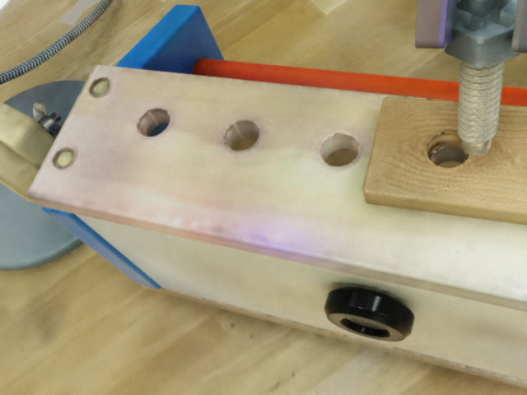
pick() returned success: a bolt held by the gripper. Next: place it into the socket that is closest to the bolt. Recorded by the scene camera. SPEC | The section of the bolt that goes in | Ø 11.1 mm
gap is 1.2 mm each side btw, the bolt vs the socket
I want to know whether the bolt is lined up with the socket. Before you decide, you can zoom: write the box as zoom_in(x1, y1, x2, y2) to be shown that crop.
zoom_in(317, 30, 527, 240)
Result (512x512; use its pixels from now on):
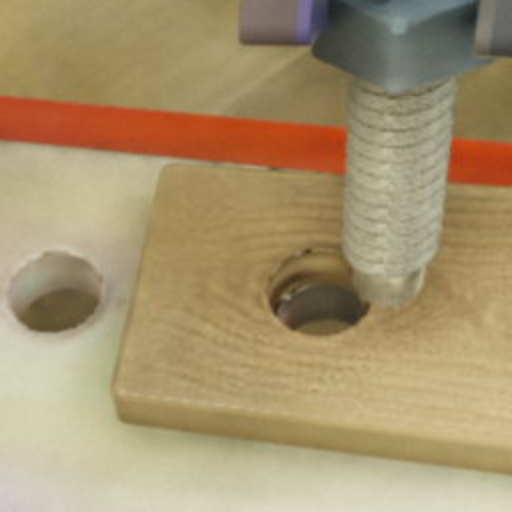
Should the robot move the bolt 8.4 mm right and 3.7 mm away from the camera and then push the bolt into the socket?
Not yet. That move goes the wrong way. Tilt the bolt's back end 8° toward the camera, pivoting on its leading end. Move the bolt 8.4 mm left and 3.7 mm away from the camera. Then guide it straight in.
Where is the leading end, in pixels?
[387, 284]
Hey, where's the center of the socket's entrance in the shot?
[319, 291]
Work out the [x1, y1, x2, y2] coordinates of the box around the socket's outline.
[268, 250, 372, 334]
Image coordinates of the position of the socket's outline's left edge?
[267, 289]
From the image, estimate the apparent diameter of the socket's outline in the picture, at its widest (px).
105 px
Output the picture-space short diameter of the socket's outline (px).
84 px
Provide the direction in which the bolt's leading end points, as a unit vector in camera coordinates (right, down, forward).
[0.24, 0.58, 0.78]
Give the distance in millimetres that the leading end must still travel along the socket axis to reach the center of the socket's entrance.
8.3 mm
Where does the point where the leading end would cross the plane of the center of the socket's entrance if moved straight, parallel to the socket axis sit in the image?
[383, 317]
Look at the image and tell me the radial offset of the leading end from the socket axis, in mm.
9.1 mm
